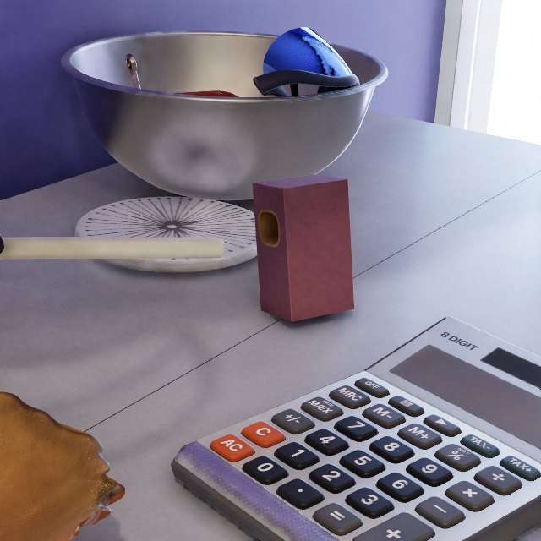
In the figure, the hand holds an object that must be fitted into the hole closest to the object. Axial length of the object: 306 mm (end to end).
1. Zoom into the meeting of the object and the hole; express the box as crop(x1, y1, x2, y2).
crop(150, 170, 340, 360)
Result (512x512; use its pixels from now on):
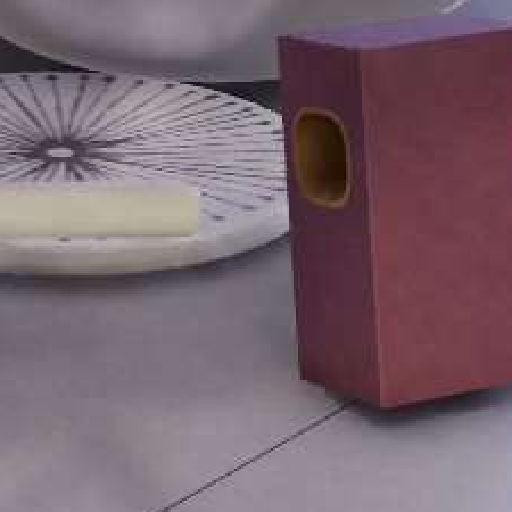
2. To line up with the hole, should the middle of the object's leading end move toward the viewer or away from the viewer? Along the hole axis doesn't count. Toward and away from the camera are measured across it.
Away
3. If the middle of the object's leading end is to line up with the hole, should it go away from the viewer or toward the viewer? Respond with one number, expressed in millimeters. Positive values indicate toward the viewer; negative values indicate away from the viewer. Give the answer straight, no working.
-4.1
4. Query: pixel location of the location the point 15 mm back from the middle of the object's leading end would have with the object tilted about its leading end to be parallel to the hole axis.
(106, 222)
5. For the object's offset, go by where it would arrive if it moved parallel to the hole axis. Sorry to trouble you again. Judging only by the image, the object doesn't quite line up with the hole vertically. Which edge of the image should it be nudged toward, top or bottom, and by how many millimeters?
Top, 4.9 mm
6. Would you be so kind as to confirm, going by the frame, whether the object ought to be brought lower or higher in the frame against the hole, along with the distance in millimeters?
Higher, 4.9 mm
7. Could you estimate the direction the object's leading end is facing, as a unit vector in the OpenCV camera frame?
[0.86, -0.04, 0.52]
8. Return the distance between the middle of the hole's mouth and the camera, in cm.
54.1 cm
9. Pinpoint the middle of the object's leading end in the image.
(188, 208)
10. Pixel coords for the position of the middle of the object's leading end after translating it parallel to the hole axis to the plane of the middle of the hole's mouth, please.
(337, 183)
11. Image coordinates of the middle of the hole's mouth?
(321, 156)
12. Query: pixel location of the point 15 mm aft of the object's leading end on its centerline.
(107, 211)
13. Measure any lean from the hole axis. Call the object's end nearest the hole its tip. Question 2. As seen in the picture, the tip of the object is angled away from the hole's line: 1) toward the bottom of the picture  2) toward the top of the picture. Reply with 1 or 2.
1
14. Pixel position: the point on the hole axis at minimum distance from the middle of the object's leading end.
(172, 181)
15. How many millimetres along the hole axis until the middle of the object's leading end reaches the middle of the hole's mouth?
28.5 mm
